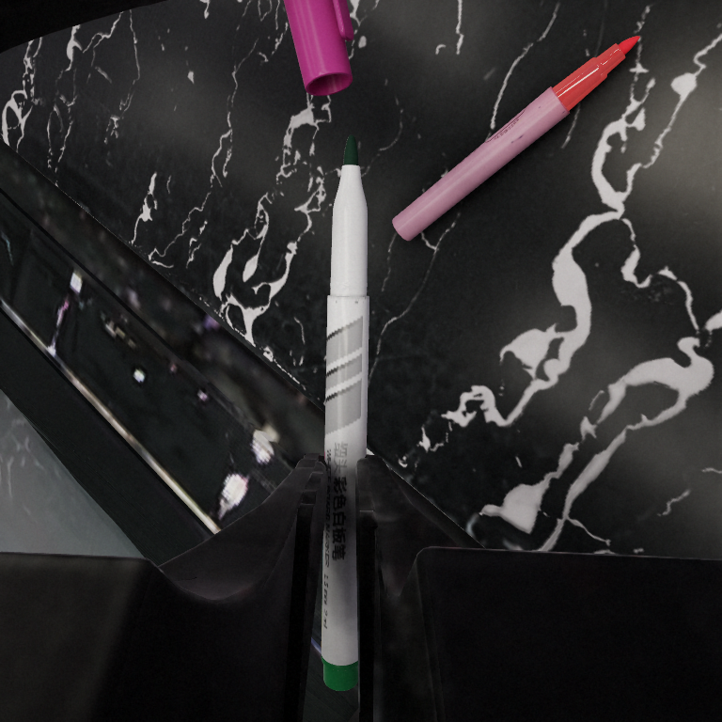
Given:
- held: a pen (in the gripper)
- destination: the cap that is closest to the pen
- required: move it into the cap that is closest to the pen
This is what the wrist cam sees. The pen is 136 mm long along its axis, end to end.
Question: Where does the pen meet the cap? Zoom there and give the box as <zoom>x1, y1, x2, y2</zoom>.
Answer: <zoom>240, 30, 530, 320</zoom>
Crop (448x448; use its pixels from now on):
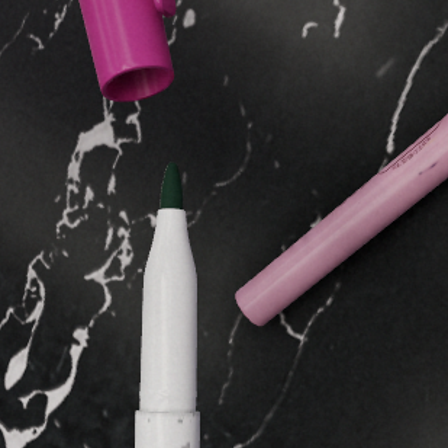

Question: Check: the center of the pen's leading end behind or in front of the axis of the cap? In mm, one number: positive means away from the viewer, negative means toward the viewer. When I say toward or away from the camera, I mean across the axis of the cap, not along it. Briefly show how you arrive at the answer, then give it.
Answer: Leading end at [172, 162], cap at [137, 84]
Gap along the axis ≈ 10.9 mm
Pushed straight in, it lands at [155, 88]
Its miss has a component of 8.1 px away from the viewer
Scale that way ≈ 3.03 px/mm
Offset = 8.1 / 3.03 = 2.7 mm
=> 2.7

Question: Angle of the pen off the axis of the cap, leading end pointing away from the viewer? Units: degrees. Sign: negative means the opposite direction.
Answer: -7

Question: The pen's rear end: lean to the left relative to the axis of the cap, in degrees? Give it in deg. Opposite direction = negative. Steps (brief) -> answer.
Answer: Leading end at [172, 162]
30 mm back along its center line: [168, 370]
If it were straight, that would be at [218, 363]
The difference has a component of 50.7 px to the left
At about 6.72 px/mm, that's 50.7 / 6.72 = 7.5 mm
Its rear end leans asin(7.5 / 30) = 14° that way, so its leading end points to the right
=> 14

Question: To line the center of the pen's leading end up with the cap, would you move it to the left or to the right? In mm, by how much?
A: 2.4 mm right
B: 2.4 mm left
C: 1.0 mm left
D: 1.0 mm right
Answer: B

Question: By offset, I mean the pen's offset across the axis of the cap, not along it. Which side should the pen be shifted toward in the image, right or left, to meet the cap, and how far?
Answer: Left, 2.4 mm
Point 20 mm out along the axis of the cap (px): [169, 221]
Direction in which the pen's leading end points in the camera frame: [0.02, -0.99, -0.16]
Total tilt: 16 deg
